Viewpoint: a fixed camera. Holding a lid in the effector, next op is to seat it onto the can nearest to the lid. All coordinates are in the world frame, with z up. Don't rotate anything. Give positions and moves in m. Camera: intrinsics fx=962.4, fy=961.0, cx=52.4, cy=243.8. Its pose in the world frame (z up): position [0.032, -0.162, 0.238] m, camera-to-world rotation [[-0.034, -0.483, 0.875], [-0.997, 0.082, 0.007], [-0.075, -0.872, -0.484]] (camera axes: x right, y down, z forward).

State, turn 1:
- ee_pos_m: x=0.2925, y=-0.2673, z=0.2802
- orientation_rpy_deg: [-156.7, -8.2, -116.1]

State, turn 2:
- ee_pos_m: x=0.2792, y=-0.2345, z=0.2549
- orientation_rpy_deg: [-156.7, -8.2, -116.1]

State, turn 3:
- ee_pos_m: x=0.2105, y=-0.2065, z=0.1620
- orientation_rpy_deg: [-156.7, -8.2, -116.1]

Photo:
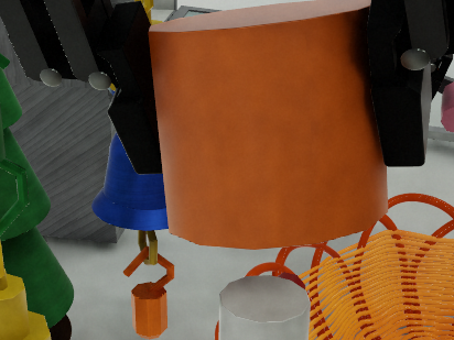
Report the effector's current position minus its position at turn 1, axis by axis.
x=-0.0820, y=0.0608, z=-0.1182
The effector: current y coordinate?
-0.2065 m
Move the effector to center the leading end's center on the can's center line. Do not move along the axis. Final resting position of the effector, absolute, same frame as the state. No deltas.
x=0.2076, y=-0.2045, z=0.1620
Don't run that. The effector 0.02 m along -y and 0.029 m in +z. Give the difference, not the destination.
x=0.0000, y=-0.0200, z=0.0290
